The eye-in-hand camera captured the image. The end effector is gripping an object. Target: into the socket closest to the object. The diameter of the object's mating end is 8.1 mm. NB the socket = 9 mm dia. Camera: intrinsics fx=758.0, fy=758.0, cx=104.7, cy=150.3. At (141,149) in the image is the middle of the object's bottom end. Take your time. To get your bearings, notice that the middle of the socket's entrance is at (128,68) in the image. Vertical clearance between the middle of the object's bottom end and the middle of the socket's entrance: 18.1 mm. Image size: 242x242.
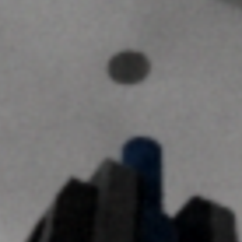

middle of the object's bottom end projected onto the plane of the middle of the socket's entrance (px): (138,91)
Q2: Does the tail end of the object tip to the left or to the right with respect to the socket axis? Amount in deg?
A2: Hard to tell from this view: somewhere between 27° left and 2° right. I'd look again from closer, or from another side.
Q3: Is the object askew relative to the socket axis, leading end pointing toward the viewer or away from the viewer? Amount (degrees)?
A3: Unclear from this view: probably between 13° toward and 22° away. I'd look again from closer, or from another side.
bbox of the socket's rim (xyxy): [107, 51, 150, 85]
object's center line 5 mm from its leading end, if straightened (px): (143,167)
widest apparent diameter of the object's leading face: 41 px
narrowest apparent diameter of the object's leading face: 29 px
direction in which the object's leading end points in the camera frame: [0.04, -0.70, 0.71]
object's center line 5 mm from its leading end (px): (141,167)
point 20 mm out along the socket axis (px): (132,133)
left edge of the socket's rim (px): (107,69)
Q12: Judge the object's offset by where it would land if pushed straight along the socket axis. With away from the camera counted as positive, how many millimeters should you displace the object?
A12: -6.4 mm
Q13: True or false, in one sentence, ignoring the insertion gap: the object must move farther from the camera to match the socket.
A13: False, it must not move farther from the camera.
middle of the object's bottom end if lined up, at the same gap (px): (131,126)
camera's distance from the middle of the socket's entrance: 16.0 cm
